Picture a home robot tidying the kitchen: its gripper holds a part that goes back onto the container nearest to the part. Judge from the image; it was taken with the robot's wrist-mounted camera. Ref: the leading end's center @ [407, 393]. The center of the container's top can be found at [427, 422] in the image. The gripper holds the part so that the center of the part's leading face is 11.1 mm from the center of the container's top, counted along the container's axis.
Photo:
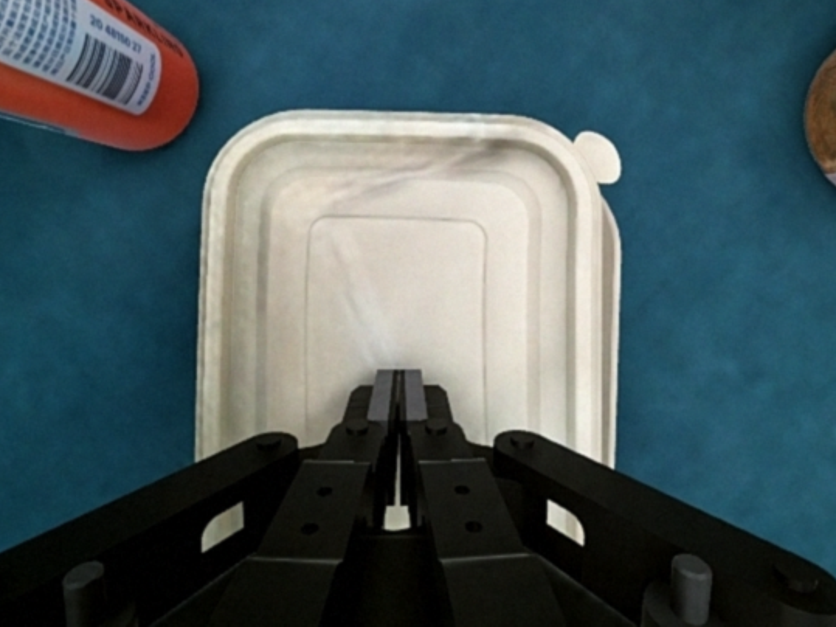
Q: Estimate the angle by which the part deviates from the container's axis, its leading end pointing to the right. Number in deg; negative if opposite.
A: -1.4

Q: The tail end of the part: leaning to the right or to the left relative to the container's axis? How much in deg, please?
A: Right, 1.4 degrees

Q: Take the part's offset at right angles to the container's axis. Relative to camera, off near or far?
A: Near

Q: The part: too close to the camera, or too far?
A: Too close

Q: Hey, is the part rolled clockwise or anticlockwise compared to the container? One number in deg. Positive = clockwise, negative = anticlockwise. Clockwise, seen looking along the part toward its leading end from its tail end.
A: 0.8

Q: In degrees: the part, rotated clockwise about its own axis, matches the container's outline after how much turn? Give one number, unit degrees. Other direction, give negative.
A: -0.8

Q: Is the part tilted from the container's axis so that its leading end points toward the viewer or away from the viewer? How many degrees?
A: Away, 3.1 degrees
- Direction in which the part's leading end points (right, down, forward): [-0.03, 0.02, 1.00]
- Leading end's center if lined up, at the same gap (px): [428, 434]
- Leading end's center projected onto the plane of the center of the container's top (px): [407, 384]
